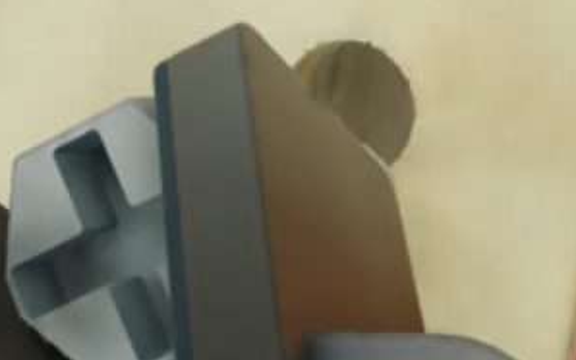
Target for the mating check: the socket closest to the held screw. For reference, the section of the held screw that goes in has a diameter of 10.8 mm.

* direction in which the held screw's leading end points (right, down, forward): [0.33, 0.03, 0.94]
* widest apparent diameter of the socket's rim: 143 px
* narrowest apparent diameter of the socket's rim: 134 px
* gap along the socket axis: 7.7 mm
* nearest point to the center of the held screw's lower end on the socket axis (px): [320, 117]
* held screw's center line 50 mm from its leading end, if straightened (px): [133, 283]
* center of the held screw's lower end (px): [362, 189]
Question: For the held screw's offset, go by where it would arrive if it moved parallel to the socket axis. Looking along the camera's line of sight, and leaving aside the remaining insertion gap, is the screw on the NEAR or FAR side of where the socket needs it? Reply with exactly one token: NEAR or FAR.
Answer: NEAR
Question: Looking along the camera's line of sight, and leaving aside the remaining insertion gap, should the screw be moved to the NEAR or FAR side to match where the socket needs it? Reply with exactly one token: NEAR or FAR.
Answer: FAR
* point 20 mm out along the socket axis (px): [274, 128]
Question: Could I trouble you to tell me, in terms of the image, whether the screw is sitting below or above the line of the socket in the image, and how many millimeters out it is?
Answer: Below, 7.9 mm
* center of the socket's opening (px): [345, 111]
